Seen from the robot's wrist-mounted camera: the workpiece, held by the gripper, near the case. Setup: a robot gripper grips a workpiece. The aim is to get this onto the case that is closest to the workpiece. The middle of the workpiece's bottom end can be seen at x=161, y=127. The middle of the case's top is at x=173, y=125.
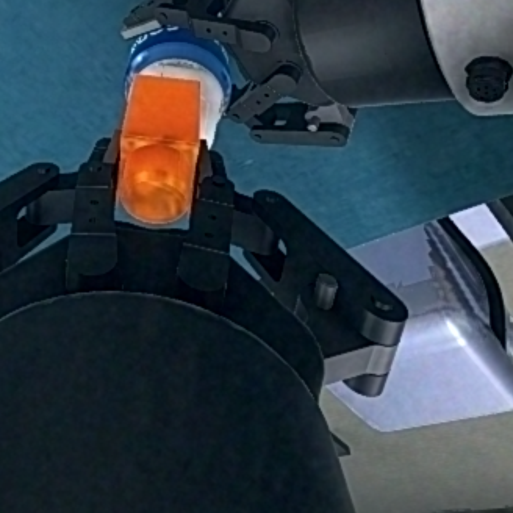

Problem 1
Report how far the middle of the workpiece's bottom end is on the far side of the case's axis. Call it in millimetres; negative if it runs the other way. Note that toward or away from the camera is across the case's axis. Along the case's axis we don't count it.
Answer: -4.8
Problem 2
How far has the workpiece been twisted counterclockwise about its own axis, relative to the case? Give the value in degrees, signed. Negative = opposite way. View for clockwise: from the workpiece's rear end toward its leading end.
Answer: 0
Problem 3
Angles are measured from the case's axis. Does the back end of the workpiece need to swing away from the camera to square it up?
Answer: No
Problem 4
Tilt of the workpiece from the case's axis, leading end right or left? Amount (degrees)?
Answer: left, 1°
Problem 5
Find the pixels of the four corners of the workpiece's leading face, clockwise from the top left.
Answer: x=134, y=72, x=200, y=80, x=184, y=173, x=129, y=167
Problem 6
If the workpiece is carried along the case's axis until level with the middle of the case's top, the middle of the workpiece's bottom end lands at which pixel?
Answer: x=163, y=116
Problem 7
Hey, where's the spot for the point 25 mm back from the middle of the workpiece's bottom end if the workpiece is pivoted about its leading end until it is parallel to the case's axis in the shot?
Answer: x=156, y=162
